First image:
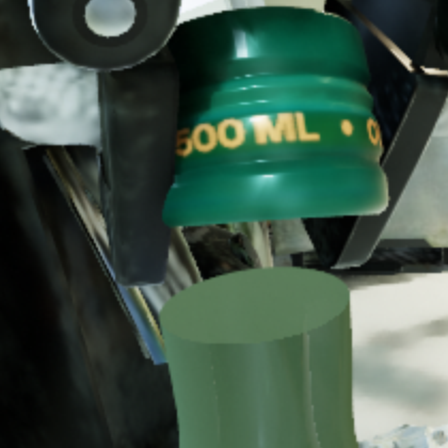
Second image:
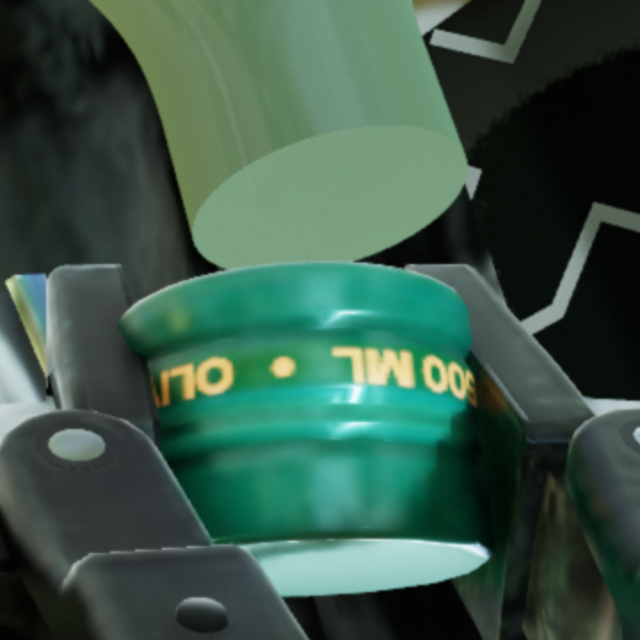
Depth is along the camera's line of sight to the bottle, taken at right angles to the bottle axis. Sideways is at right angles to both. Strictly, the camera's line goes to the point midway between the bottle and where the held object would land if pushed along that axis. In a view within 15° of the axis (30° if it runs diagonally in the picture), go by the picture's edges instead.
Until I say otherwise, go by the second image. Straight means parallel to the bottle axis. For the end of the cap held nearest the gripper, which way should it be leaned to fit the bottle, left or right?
right

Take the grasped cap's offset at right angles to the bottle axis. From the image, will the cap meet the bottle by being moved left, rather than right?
No

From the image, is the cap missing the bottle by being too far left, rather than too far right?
Yes

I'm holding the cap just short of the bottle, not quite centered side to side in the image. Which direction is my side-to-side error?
Leftward.

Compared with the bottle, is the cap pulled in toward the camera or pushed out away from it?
Pushed out

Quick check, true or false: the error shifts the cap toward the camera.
False

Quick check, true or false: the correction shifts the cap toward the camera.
True

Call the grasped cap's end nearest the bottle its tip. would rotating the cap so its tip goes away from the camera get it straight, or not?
yes

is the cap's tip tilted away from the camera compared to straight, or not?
no

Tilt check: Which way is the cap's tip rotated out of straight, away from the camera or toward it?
The tip is rotated 7° toward the camera.
